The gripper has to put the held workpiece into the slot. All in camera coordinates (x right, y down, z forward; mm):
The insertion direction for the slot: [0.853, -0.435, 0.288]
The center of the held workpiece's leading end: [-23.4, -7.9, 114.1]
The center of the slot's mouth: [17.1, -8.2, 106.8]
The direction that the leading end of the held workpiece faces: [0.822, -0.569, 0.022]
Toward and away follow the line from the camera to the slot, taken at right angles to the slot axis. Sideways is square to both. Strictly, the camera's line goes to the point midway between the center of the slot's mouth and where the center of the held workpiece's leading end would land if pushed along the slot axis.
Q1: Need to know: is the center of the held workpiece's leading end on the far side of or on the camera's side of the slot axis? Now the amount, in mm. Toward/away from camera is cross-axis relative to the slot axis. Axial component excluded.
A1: Far side, 18.9 mm

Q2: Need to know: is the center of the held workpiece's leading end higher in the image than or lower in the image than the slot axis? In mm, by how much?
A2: Higher, 16.6 mm

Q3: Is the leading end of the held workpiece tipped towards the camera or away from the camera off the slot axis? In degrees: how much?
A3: Towards, 15°

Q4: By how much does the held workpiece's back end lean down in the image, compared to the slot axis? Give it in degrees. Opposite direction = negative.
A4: 9
